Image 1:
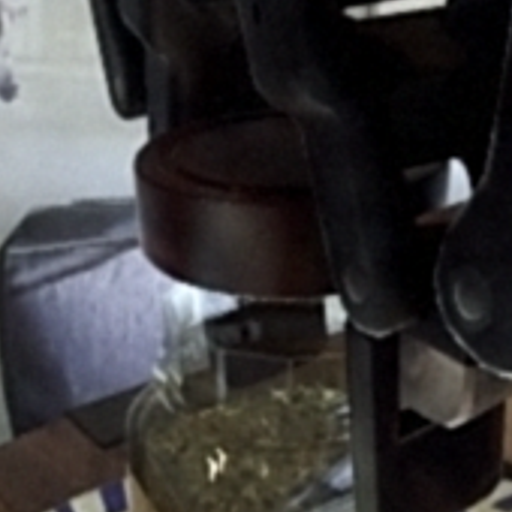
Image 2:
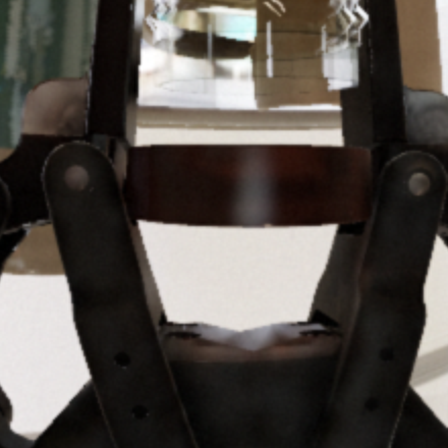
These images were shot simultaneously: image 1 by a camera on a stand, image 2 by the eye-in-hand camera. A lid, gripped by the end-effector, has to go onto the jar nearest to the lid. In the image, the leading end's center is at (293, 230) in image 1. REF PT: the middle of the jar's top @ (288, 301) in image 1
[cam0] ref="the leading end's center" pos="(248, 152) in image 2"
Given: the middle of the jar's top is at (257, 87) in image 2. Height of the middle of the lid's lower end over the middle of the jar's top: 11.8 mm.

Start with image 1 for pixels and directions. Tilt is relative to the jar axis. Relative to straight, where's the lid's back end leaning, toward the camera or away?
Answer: It's leaning toward the camera.

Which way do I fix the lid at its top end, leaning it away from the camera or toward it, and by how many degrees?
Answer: Away from the camera, 3.2°

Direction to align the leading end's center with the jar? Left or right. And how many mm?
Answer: 0.5 mm left

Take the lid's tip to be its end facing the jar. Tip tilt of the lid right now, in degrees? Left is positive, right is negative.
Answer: -3.0°

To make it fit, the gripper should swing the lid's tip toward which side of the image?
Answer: Left

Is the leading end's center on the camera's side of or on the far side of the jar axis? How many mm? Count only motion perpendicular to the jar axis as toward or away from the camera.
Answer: 1.8 mm to the camera's side

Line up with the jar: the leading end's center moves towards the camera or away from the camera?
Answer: Away

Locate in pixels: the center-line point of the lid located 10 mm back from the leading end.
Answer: (291, 163)

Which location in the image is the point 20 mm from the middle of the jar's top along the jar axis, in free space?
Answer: (291, 171)

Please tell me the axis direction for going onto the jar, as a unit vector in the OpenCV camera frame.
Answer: [-0.03, 0.98, 0.19]

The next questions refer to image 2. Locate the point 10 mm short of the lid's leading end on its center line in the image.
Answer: (248, 208)

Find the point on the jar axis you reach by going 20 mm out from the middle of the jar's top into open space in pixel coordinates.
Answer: (259, 197)

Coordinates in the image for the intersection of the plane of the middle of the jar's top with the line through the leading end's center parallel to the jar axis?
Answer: (247, 87)

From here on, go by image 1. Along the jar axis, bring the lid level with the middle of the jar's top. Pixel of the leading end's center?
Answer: (292, 307)
